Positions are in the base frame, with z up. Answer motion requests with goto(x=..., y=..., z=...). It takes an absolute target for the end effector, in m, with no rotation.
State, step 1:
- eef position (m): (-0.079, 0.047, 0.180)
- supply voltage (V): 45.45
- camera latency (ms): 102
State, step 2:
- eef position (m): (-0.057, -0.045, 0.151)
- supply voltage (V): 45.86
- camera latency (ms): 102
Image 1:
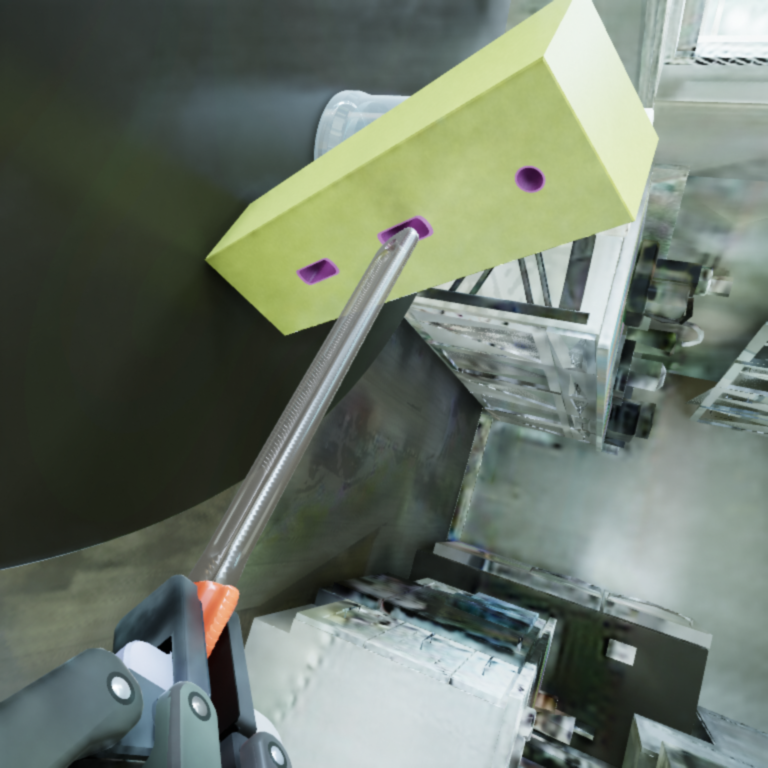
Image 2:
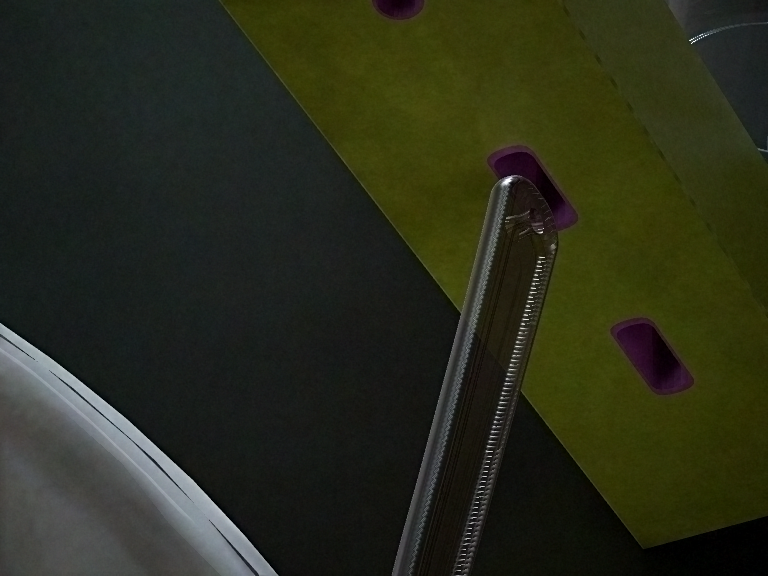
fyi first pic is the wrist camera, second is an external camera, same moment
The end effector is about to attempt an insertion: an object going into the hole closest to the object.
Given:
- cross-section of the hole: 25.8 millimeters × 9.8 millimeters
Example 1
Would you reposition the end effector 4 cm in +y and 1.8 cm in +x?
goto(x=-0.039, y=-0.005, z=0.151)
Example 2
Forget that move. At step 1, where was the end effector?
(-0.079, 0.047, 0.180)
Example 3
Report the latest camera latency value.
102 ms
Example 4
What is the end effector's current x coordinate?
-0.057 m
